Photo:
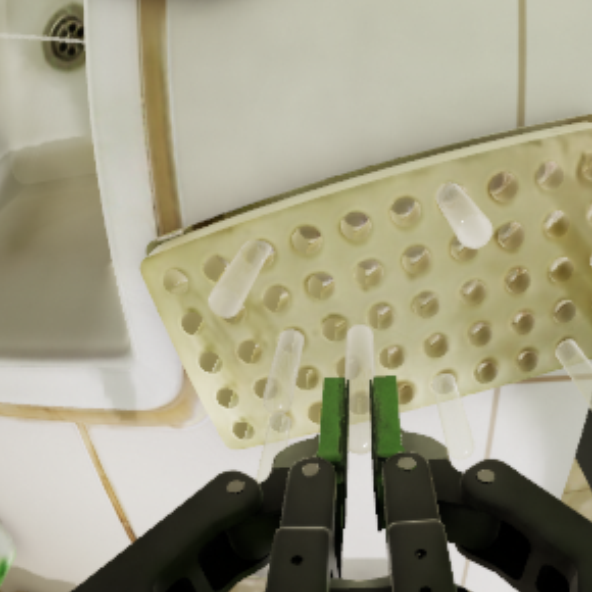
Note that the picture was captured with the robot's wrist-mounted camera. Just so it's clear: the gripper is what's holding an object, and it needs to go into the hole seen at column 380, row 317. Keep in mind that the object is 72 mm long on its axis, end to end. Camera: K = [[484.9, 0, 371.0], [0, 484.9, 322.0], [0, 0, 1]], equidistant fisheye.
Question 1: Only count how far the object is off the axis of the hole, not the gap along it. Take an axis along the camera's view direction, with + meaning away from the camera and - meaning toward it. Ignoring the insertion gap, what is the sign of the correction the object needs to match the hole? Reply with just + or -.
-

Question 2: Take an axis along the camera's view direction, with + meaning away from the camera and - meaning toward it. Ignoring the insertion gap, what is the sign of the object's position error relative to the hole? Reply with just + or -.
+

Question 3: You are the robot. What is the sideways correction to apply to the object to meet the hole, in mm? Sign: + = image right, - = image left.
+9.4 mm

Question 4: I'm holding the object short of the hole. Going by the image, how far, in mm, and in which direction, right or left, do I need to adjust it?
9.4 mm, right

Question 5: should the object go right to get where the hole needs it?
yes
